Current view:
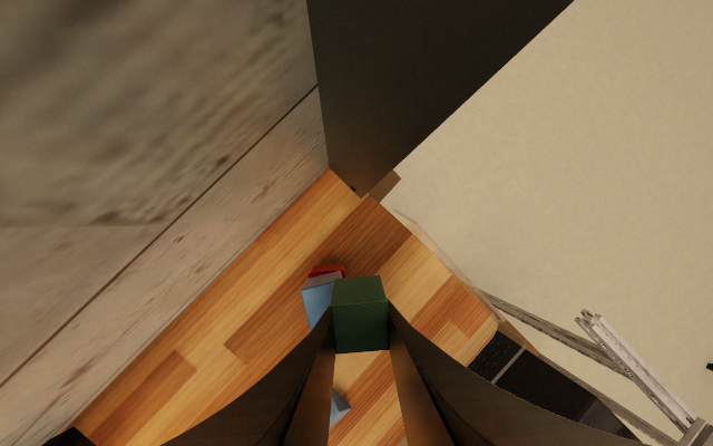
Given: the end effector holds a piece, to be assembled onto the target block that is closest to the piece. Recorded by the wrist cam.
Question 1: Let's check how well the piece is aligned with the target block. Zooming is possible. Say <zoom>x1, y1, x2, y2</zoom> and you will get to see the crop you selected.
<zoom>290, 210, 490, 410</zoom>
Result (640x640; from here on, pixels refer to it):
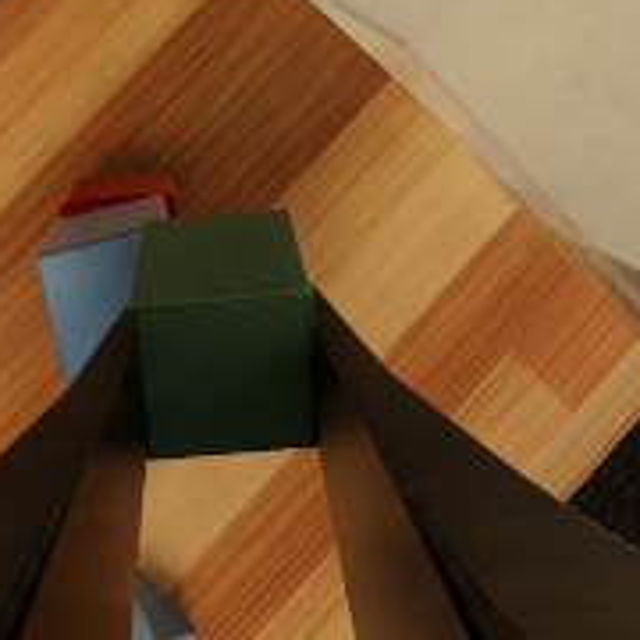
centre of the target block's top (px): (114, 305)
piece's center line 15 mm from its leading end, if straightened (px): (230, 307)

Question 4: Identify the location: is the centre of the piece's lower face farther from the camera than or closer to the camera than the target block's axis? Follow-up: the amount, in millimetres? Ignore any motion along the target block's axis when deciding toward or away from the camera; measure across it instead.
8.3 mm closer
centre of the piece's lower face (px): (221, 277)
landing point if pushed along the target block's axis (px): (215, 257)
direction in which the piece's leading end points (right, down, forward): [-0.02, -0.22, 0.98]

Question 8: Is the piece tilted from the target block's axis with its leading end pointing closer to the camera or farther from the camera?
closer

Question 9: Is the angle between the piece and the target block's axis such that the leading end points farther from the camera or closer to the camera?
closer
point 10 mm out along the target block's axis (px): (112, 324)
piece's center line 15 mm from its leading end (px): (224, 325)
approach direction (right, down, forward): [-0.10, 0.00, 1.00]
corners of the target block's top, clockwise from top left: (32, 256), (165, 222), (195, 352), (63, 388)

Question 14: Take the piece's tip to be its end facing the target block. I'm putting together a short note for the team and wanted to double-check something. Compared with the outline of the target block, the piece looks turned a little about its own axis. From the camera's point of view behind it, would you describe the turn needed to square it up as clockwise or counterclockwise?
Counterclockwise

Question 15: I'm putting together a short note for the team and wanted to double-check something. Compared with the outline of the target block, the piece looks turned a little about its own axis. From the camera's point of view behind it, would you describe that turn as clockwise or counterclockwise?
Clockwise

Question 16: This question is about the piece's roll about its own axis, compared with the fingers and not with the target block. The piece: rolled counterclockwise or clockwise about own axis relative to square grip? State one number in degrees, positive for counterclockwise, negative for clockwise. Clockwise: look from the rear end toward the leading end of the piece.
1
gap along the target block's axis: 12.9 mm
